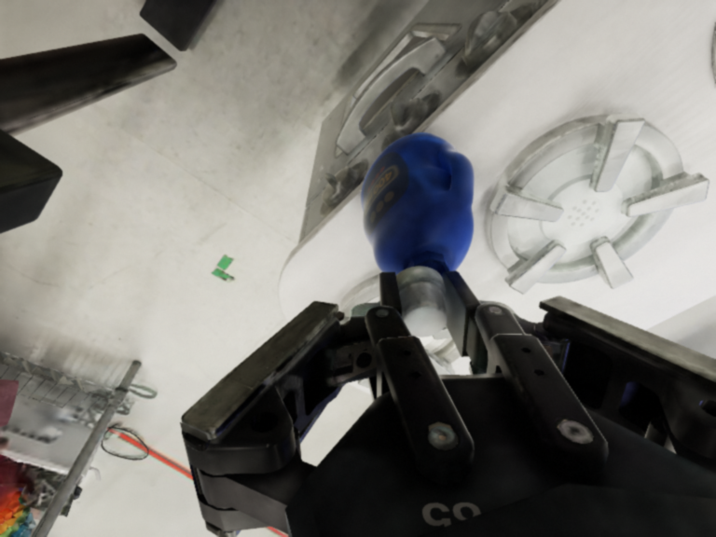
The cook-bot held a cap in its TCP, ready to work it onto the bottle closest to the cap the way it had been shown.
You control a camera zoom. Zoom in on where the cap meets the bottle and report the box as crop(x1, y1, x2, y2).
crop(340, 220, 480, 360)
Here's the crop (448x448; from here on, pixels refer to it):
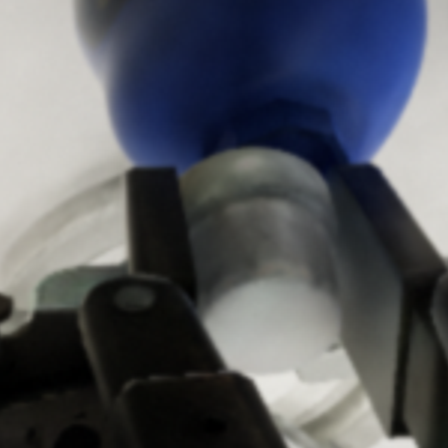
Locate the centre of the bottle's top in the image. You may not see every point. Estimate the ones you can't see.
(286, 180)
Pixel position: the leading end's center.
(245, 212)
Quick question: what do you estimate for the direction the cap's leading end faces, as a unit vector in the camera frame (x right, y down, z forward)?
[-0.02, -0.60, 0.80]
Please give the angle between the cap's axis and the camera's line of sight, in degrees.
40.9°
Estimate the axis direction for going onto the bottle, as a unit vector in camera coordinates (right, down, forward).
[-0.02, -0.61, 0.79]
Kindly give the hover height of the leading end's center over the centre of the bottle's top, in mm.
2.4 mm
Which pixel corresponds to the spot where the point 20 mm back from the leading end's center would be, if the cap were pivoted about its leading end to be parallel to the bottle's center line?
(266, 310)
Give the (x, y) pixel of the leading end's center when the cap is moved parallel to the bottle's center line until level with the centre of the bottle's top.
(242, 201)
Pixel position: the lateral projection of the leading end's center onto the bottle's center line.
(289, 191)
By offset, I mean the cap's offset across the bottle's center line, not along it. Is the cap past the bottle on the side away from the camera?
Yes
